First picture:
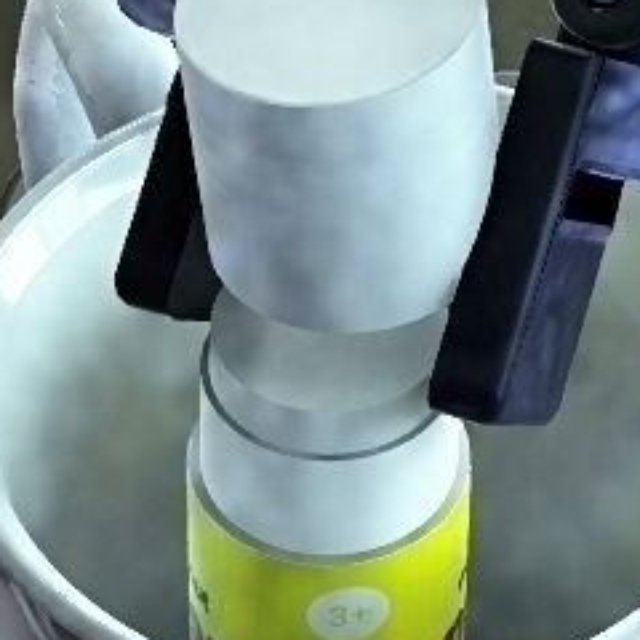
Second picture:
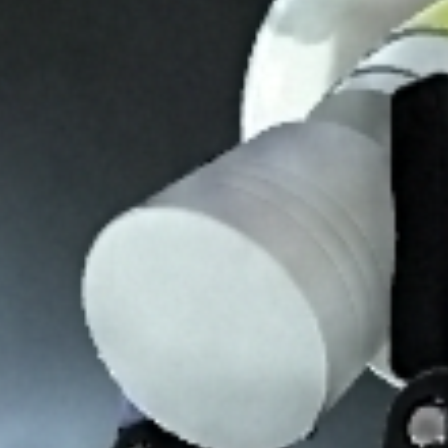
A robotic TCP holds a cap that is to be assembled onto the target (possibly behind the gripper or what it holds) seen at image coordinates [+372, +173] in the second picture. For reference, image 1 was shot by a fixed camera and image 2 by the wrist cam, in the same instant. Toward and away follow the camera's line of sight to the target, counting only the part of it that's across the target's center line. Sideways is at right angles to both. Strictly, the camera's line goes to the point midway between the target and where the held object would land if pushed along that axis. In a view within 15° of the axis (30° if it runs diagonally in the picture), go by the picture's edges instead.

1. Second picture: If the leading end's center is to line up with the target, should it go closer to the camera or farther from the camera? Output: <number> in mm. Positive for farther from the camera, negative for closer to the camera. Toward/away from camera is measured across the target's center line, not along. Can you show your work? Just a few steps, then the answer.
The second picture: leading end at (325, 231), target at (372, 173)
The first picture: leading end at (358, 226), target at (330, 319)
Let g be the gap along the axis, d the offset away from the second picture's camera, and s the offset downward in the second picture
s ≈ 1.8 mm
In the second picture it looks 9.4 mm out along the axis: 0.62 g + 0.79 d - 0.01 s = 9.4
In the first picture it looks 9.3 mm out along the axis: 0.69 g - 0.11 d + 0.71 s = 9.3
Solving: g = 12.0 mm, d = 2.5 mm
=> -2.5
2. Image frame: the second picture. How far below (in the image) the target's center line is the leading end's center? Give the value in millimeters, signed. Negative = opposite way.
1.8
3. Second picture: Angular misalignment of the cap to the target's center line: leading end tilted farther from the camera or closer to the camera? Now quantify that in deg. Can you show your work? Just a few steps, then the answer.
Leading end at (325, 231)
20 mm back along its center line: (244, 298)
If it were straight, that would be at (233, 306)
The difference has a component of 12.8 px closer to the camera
At about 5.86 px/mm, that's 12.8 / 5.86 = 2.2 mm
Its back end leans asin(2.2 / 20) = 6° that way, so its leading end points farther from the camera
=> farther, 6°
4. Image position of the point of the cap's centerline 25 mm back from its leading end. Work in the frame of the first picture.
(333, 38)
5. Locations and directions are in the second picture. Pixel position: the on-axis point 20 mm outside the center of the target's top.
(292, 239)
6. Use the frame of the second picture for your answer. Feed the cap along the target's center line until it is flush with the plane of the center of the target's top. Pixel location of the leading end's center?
(370, 192)
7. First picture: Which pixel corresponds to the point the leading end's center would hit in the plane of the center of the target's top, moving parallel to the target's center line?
(357, 310)
